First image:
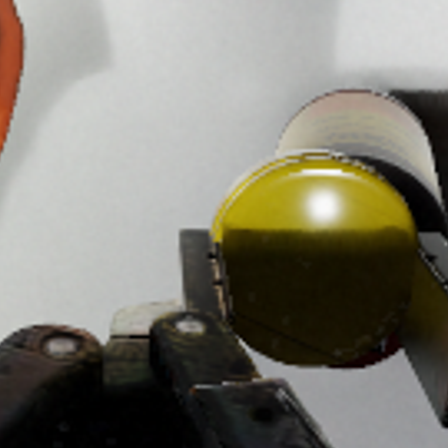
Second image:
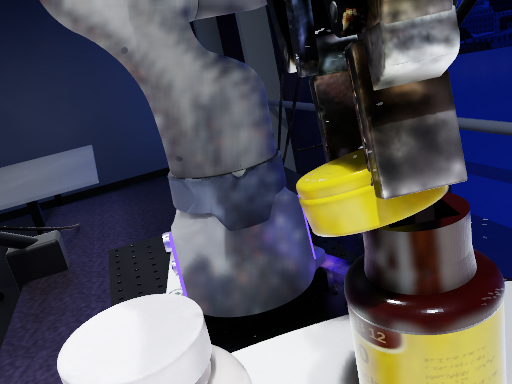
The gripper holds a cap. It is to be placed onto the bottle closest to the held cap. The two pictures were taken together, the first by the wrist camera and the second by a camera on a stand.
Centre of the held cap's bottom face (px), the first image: x=307, y=249
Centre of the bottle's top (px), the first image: x=345, y=302
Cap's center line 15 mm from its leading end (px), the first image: x=318, y=268
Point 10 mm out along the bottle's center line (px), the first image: x=344, y=324
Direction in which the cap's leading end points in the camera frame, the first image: [0.07, -0.17, 0.98]
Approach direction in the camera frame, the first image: [0.26, -0.32, 0.91]
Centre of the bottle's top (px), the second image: x=412, y=208
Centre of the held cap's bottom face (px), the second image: x=377, y=206
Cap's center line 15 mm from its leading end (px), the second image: x=359, y=158
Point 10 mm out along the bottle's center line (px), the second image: x=410, y=179
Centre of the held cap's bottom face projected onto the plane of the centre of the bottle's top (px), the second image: x=380, y=230
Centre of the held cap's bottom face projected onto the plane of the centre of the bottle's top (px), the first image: x=309, y=235
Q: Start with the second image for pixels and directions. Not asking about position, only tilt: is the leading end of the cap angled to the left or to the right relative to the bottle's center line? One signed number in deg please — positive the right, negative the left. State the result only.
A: +13
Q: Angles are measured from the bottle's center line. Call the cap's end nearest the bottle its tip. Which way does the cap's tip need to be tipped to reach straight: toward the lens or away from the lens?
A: Away from the lens, by 7°.
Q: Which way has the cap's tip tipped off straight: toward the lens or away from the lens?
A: Toward the lens, by 7°.
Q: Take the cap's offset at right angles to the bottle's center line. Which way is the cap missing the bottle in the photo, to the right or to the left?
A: It's missing it to the left.
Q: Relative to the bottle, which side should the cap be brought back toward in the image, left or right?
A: Right
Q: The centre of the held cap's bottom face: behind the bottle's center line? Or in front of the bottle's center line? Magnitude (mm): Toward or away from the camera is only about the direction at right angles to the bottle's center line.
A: In front, 13.6 mm
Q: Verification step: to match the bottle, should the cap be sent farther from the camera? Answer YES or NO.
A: YES
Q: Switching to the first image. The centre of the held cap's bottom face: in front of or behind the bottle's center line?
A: In front
